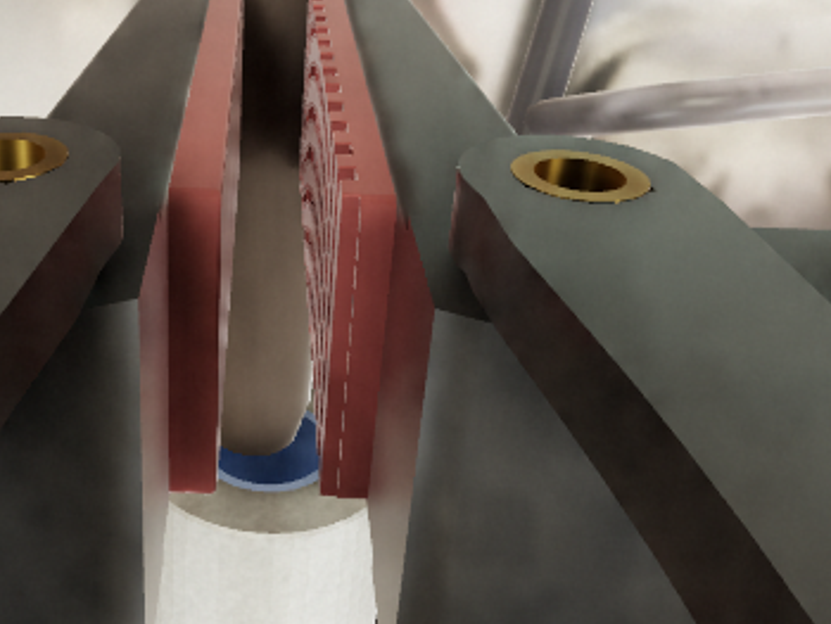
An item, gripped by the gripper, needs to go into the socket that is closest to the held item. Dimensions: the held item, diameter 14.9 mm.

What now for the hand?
Move the item 2.0 mm to the right and 1.7 mm nearer to the camera. Then guide it straight in.
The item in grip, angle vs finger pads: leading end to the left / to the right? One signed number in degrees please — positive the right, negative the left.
-1
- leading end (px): (252, 433)
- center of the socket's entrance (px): (266, 443)
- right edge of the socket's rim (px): (328, 447)
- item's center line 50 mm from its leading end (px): (271, 89)
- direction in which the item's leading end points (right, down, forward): [-0.04, 0.87, 0.49]
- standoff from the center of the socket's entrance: 0.3 mm
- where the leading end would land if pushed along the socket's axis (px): (252, 434)
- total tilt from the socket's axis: 1°
